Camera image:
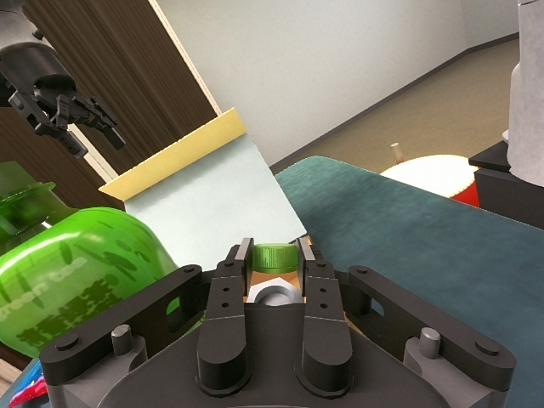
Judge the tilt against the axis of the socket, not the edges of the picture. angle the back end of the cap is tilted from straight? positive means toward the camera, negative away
-35.0°
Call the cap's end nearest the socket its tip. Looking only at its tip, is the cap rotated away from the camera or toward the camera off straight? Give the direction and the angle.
Toward the camera, 35.0°
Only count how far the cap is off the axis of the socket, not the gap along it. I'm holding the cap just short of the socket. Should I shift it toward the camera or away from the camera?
I should shift it toward the camera.
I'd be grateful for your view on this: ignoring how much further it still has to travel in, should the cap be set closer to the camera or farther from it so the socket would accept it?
closer
